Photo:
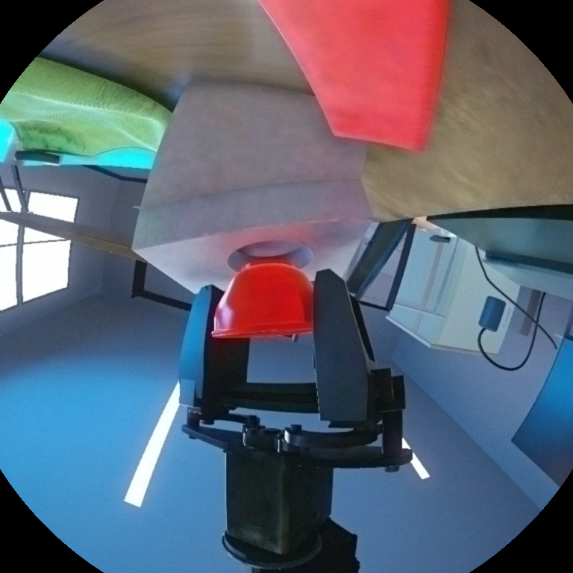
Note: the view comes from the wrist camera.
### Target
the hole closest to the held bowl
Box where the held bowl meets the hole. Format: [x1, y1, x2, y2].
[180, 170, 340, 330]
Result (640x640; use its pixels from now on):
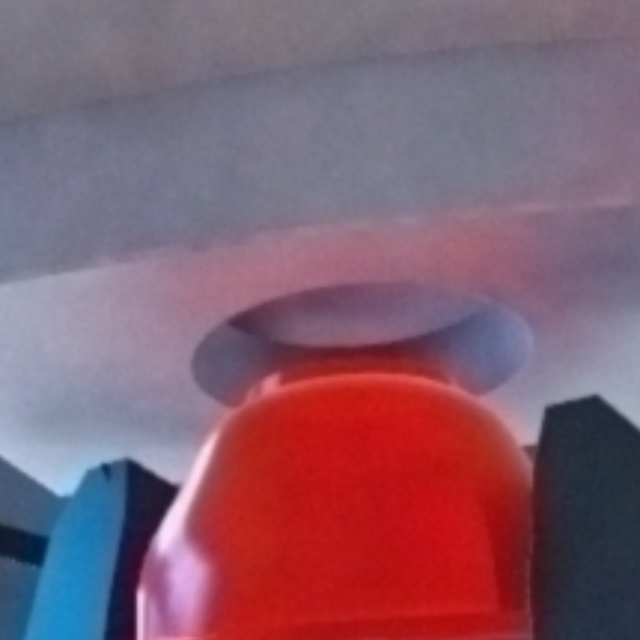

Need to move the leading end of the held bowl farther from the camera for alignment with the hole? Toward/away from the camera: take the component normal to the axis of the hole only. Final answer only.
yes

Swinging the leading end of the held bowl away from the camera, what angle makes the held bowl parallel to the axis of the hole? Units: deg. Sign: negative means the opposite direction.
3.4

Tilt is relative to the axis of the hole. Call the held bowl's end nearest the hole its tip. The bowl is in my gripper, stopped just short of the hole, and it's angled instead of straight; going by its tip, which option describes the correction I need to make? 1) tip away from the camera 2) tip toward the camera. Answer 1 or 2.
1
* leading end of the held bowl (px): (351, 395)
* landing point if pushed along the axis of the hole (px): (347, 340)
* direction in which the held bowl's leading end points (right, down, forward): [-0.08, -0.97, 0.24]
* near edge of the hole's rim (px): (358, 282)
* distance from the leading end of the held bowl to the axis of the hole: 7 mm
